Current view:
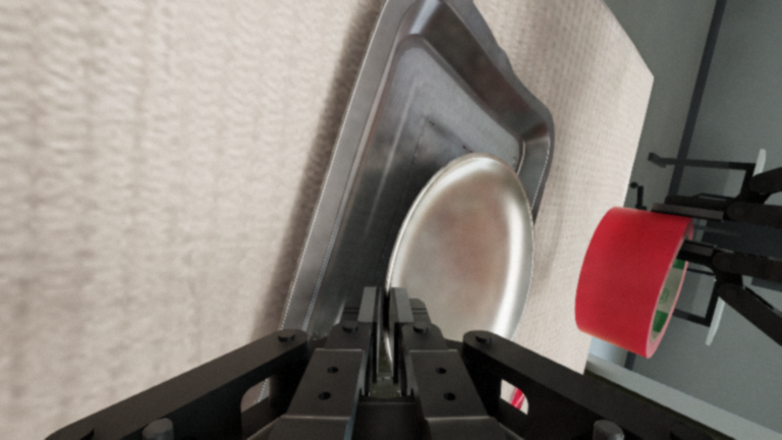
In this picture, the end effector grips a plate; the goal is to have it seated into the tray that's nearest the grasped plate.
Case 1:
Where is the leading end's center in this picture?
(458, 275)

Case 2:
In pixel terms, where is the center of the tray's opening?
(443, 269)

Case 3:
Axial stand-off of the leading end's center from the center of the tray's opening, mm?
6.2 mm

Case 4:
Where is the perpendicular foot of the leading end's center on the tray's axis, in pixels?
(451, 272)

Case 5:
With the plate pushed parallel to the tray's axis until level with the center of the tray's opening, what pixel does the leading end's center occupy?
(450, 272)

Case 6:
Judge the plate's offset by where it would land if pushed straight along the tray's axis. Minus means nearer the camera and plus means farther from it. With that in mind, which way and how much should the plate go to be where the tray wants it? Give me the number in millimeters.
-7.6 mm

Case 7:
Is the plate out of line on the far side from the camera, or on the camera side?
On the far side from the camera, 7.6 mm.

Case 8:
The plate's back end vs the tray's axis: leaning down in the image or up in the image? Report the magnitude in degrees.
Up, 5°
